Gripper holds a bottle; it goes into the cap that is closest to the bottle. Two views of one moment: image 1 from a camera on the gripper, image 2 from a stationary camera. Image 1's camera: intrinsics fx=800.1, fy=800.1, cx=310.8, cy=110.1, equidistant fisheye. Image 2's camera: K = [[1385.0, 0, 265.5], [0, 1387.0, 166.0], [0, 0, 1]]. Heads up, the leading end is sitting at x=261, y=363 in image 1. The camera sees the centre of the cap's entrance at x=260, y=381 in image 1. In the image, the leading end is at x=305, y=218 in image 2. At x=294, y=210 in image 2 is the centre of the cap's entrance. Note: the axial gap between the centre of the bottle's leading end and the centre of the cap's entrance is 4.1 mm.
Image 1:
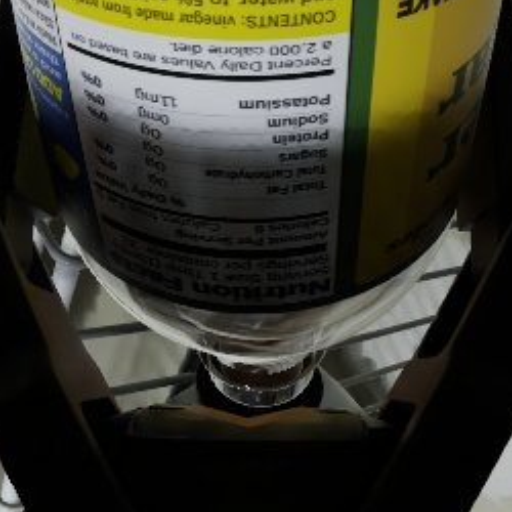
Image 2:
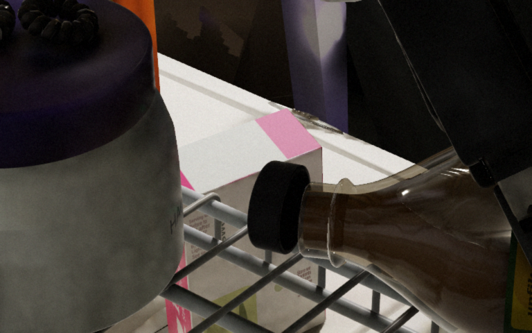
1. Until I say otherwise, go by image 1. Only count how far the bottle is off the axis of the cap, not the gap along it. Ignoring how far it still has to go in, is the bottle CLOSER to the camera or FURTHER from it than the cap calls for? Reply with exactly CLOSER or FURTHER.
FURTHER

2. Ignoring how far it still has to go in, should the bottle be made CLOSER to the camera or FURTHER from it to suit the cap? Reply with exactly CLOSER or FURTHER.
CLOSER

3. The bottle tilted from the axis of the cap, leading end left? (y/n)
No

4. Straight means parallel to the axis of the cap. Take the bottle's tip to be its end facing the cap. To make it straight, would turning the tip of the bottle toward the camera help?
Yes

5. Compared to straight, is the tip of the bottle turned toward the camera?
No

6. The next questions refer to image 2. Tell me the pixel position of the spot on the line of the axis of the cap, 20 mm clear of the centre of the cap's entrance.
x=352, y=221

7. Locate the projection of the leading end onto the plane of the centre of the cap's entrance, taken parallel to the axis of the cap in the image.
x=293, y=216

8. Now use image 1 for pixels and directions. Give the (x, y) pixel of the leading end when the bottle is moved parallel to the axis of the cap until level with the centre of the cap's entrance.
x=259, y=374

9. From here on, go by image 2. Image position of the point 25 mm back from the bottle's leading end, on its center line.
x=380, y=226

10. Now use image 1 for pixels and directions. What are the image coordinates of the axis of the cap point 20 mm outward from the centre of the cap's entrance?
x=270, y=326

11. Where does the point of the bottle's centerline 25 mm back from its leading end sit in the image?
x=260, y=299
